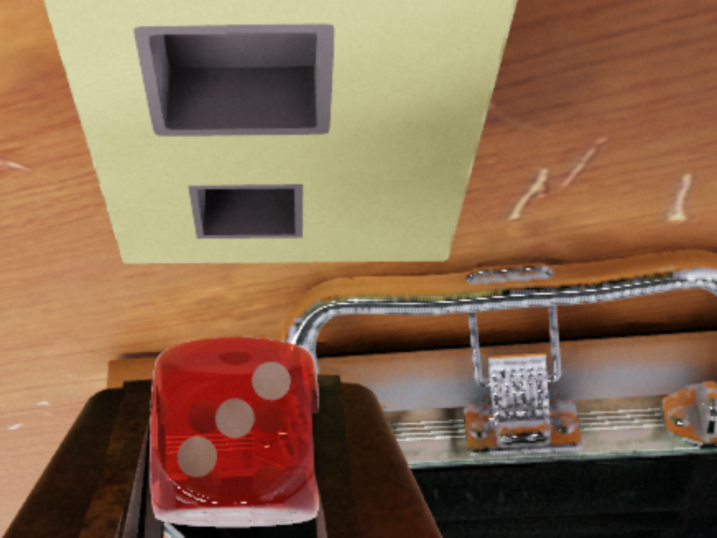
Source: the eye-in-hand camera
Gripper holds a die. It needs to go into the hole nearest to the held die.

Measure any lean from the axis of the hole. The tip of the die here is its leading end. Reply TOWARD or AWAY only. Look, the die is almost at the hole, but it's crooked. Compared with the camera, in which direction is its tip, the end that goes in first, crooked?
TOWARD
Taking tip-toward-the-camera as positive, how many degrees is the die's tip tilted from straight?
7 degrees
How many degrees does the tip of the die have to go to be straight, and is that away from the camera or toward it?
7°, away from the camera
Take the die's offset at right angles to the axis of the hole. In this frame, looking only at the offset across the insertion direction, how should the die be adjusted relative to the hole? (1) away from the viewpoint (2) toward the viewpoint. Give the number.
2
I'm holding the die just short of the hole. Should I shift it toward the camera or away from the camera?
I should shift it toward the camera.
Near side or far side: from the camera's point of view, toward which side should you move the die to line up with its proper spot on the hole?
Near side
